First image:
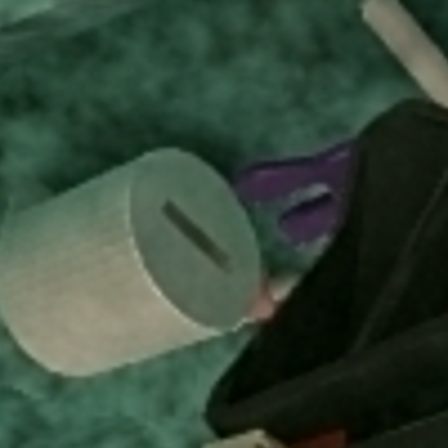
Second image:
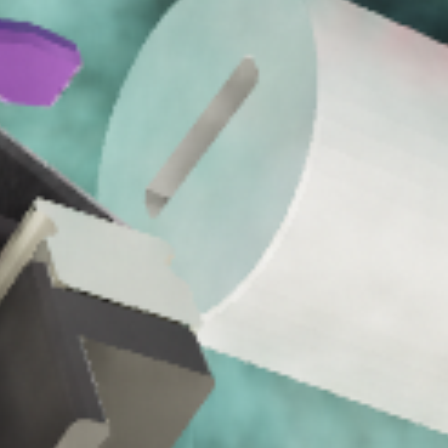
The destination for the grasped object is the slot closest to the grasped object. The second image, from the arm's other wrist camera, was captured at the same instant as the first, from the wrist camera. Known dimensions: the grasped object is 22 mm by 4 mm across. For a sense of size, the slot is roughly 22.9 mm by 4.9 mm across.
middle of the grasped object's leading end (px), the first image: (263, 212)
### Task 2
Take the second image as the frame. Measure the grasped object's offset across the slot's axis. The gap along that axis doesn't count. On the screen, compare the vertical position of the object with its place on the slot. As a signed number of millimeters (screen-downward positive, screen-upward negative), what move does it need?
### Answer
-6 mm
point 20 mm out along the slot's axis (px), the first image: (269, 208)
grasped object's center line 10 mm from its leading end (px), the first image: (303, 195)
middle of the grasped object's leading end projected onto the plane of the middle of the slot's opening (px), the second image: (196, 194)
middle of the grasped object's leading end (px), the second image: (30, 128)
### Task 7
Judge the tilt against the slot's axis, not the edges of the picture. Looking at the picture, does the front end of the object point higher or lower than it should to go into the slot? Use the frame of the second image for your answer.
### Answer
lower
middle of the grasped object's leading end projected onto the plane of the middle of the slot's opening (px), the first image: (181, 246)
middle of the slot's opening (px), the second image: (200, 137)
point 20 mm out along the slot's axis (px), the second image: (57, 79)
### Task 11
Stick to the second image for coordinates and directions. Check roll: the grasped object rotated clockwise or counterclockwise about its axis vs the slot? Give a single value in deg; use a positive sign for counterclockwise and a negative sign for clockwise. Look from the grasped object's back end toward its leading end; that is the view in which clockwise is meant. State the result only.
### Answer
+2.8
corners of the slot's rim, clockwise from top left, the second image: (249, 50), (261, 77), (151, 223), (141, 194)
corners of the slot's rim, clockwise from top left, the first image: (166, 196), (234, 261), (230, 277), (160, 212)
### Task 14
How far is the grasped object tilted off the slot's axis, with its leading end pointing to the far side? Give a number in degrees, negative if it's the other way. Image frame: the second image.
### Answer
-0.5
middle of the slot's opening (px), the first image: (198, 238)
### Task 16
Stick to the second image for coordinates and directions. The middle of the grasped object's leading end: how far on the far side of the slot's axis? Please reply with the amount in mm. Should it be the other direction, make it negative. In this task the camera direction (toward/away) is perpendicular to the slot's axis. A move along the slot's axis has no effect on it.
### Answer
-3
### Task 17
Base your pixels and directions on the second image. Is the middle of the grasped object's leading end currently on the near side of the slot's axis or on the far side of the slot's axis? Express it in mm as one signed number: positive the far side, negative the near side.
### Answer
-3
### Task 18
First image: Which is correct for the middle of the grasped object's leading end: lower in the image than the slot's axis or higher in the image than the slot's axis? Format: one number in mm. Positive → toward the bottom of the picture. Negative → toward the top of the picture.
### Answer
0
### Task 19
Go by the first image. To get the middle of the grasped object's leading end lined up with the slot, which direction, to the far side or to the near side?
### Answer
far side
